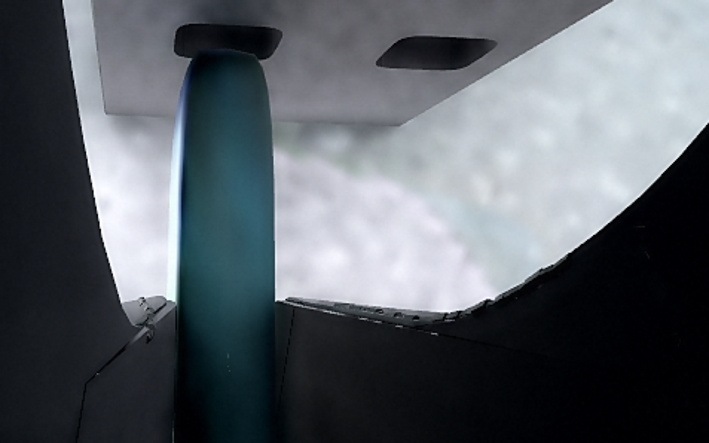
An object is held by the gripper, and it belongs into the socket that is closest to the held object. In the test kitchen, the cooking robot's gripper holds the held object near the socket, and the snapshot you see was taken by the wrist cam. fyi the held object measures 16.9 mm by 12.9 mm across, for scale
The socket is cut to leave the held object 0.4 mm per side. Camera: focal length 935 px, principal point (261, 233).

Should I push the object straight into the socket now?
Not yet. Tilt the object's back end 10° farther from the camera, pivoting on its leading end. Twist it 4° counterclockwise, as seen from its back end. Move the object 1 mm right and 6 mm closer to the camera. Then push it straight in.
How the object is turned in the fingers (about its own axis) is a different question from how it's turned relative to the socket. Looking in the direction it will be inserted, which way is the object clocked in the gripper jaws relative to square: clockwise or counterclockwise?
Clockwise
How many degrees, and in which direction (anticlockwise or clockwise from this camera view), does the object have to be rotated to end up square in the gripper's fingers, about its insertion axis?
6°, anticlockwise
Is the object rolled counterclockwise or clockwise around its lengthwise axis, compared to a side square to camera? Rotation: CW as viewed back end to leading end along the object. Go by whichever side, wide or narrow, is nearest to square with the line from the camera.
clockwise
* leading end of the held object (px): (221, 59)
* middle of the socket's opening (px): (226, 43)
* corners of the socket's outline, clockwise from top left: (177, 21), (289, 28), (267, 62), (171, 57)
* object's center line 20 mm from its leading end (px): (220, 198)
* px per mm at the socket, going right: 7.6
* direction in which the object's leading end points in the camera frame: [0.00, -0.97, 0.23]
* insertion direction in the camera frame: [0.01, -1.00, 0.06]
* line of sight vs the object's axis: 66°
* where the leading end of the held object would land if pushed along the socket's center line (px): (221, 54)
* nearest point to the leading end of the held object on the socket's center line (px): (226, 48)
